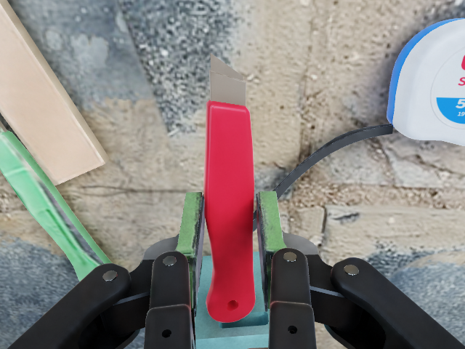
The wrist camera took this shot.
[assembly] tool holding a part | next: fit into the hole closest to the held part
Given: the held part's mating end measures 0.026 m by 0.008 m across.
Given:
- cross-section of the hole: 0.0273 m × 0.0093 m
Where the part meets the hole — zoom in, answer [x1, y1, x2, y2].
[140, 129, 360, 349]
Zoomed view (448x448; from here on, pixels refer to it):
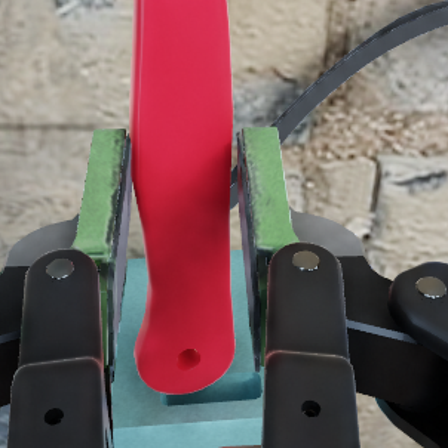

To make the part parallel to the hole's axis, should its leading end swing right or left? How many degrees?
right, 5.0°

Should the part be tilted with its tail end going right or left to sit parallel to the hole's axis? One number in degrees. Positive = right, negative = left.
-5.0

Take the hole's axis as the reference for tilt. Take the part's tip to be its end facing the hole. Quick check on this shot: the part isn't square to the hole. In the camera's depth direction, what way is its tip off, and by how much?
Away from the camera, 3.9°

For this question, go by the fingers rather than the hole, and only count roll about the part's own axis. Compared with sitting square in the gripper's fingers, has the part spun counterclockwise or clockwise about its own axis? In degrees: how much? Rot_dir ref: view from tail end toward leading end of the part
counterclockwise, 12.8°

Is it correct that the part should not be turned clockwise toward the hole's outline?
No

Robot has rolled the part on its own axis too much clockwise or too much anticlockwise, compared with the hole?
anticlockwise

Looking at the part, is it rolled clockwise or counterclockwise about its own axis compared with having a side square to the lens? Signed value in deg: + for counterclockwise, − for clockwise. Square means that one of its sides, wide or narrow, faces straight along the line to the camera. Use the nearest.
11.6
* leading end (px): [185, 384]
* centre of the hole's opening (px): [210, 388]
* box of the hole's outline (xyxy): [159, 371, 263, 406]
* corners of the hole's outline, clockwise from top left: [161, 378], [260, 371], [263, 398], [159, 406]
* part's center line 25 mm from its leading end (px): [183, 317]
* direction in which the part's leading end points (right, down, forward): [0.02, 0.87, 0.49]
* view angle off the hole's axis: 42.3°
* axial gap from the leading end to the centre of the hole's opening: 3 mm
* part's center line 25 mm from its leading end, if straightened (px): [174, 313]
